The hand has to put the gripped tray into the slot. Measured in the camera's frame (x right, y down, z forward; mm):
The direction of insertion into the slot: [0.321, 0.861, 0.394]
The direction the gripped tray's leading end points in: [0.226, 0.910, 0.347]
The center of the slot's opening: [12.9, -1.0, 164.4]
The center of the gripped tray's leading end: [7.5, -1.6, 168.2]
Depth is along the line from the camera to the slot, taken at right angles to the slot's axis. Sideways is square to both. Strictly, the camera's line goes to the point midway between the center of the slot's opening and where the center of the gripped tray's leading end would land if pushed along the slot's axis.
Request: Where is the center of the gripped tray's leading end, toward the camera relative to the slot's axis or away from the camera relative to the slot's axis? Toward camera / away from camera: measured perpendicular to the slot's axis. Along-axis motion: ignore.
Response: Away
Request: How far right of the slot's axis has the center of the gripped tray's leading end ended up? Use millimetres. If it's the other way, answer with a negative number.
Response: -5.1
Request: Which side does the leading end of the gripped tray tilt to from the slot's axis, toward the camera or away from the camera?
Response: Toward
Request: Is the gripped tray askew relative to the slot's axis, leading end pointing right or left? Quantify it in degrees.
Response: Left, 6°
